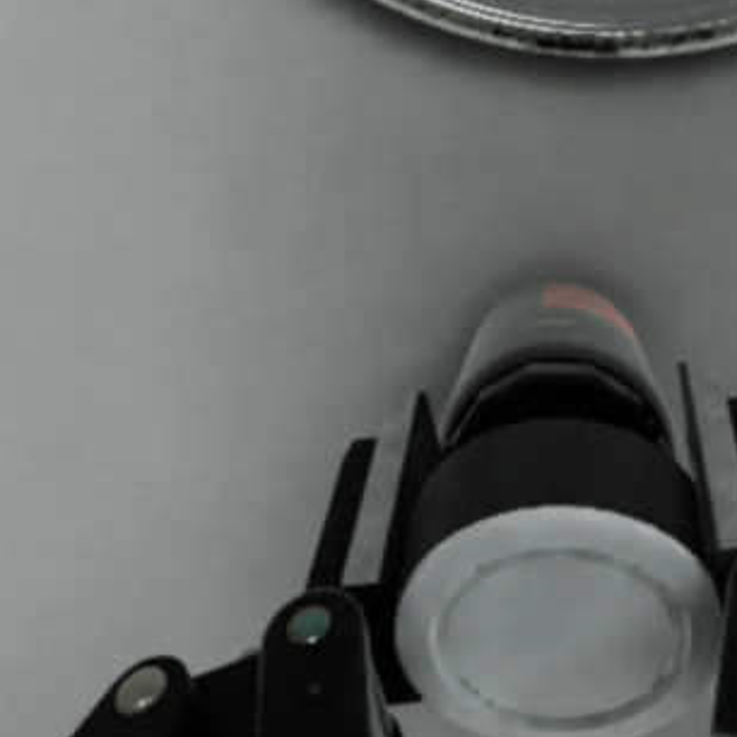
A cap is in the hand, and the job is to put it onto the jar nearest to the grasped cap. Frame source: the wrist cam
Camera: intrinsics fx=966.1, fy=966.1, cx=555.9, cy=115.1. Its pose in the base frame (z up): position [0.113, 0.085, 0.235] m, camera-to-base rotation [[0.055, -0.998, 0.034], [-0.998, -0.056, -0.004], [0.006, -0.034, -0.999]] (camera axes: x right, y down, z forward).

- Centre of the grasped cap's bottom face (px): (560, 535)
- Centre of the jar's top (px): (558, 486)
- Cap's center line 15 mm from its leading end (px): (560, 630)
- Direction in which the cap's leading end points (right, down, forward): [0.00, -0.40, 0.92]
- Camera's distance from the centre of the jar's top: 16.0 cm
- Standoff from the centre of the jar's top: 14.6 mm
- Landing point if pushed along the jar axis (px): (559, 497)
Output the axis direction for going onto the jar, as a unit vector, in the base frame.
[0.00, 0.00, -1.00]
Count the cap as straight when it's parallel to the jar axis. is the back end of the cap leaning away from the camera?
yes
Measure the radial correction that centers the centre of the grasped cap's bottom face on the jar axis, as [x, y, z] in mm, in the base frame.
[1.7, 0.3, 0.0]
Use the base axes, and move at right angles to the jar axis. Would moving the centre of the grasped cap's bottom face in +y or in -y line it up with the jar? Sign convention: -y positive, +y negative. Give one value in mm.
-0.3
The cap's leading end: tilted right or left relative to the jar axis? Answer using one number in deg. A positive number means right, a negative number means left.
1
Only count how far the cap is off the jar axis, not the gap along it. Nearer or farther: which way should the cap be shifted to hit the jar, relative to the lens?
Nearer
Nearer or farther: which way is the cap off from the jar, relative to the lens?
Farther
